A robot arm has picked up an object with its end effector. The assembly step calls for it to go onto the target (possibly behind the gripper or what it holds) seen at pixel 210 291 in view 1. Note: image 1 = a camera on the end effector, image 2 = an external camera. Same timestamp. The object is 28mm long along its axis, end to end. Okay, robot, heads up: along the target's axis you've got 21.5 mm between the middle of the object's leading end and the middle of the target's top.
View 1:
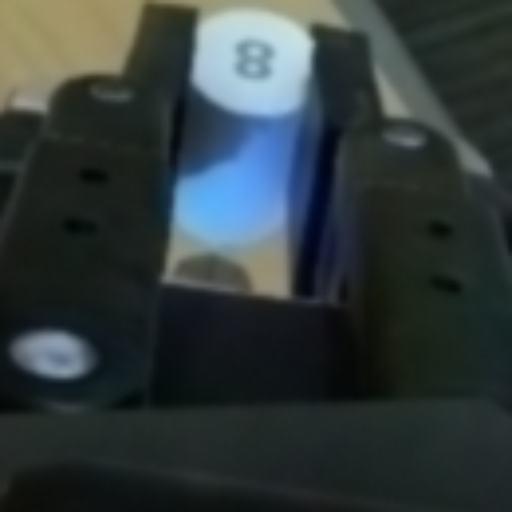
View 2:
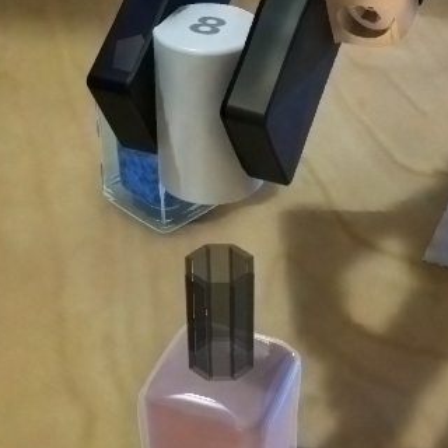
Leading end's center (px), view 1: (226, 189)
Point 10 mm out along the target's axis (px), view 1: (216, 254)
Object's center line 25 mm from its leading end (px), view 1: (251, 73)
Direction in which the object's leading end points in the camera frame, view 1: [-0.09, 0.61, 0.79]
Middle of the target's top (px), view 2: (219, 264)
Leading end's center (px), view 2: (211, 175)
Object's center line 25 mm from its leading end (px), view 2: (208, 40)
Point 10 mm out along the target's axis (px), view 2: (219, 220)
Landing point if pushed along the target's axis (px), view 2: (213, 274)
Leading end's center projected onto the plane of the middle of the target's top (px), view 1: (211, 273)
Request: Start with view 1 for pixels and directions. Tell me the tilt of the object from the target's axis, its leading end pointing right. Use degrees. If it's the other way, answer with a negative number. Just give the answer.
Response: -1
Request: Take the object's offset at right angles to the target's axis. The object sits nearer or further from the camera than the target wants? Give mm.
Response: Further, 3.0 mm.
